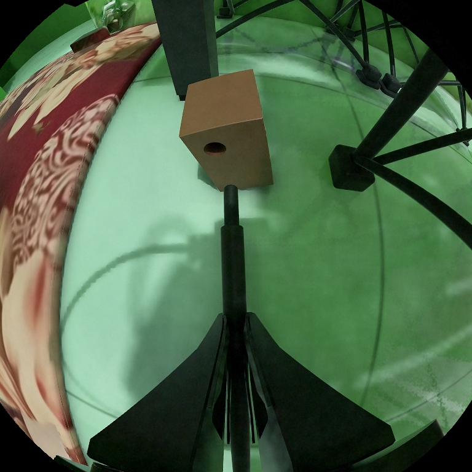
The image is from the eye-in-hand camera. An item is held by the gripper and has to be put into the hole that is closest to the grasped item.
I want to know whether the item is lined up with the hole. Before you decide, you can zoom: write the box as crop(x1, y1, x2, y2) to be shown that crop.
crop(130, 110, 290, 270)
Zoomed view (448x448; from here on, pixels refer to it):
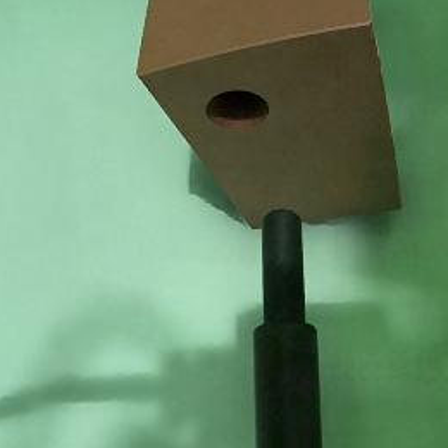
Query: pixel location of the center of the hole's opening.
[237, 110]
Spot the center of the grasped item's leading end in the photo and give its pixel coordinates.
[281, 217]
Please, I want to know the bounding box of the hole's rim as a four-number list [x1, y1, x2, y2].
[205, 90, 269, 129]
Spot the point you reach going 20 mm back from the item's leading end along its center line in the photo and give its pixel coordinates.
[284, 315]
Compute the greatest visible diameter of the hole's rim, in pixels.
64
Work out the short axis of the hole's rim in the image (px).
39
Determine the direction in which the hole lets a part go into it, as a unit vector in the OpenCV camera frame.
[-0.04, -0.97, 0.24]
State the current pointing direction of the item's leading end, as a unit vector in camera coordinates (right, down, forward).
[-0.04, -0.97, 0.22]
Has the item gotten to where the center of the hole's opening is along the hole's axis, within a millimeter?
no
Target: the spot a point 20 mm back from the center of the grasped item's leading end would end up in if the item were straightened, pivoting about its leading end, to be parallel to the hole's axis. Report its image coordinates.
[284, 314]
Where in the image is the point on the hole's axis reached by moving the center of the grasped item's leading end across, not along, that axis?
[236, 203]
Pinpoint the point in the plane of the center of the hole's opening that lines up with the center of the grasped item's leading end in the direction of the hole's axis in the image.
[278, 126]
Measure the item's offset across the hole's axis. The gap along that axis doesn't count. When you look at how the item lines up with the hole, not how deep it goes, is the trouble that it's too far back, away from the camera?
Yes
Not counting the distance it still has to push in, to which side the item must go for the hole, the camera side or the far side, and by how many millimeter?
To the camera side, 5.9 mm.
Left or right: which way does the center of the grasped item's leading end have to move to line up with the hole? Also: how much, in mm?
8.4 mm left
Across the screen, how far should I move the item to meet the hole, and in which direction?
8.4 mm to the left
